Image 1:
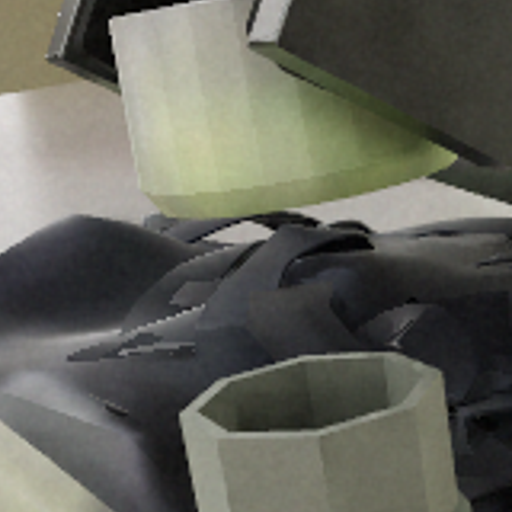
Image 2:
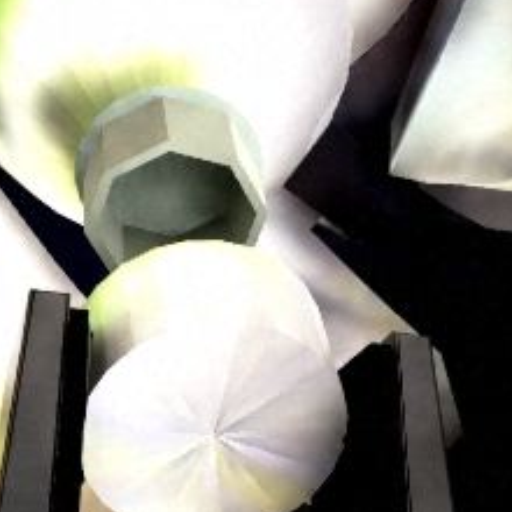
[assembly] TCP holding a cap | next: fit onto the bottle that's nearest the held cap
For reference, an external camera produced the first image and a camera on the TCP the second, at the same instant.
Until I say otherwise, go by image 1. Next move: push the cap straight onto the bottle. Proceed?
No. Shift the cap 2.6 mm to the left and 3.6 mm toward the viewer. Then push it straight on.
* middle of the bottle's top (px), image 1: [310, 391]
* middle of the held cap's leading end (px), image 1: [308, 182]
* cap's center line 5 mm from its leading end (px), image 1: [298, 124]
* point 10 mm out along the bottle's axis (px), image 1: [293, 283]
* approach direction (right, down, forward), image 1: [0.15, 0.93, 0.35]
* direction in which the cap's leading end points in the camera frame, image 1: [0.18, 0.93, 0.32]
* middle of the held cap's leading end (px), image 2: [194, 336]
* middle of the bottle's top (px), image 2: [175, 222]
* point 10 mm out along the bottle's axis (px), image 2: [181, 266]
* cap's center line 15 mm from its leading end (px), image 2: [211, 426]
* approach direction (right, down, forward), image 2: [-0.04, -0.39, 0.92]
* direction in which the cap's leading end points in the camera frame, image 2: [-0.09, -0.39, 0.92]
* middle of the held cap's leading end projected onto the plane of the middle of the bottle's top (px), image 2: [183, 251]
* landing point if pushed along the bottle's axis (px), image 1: [337, 375]
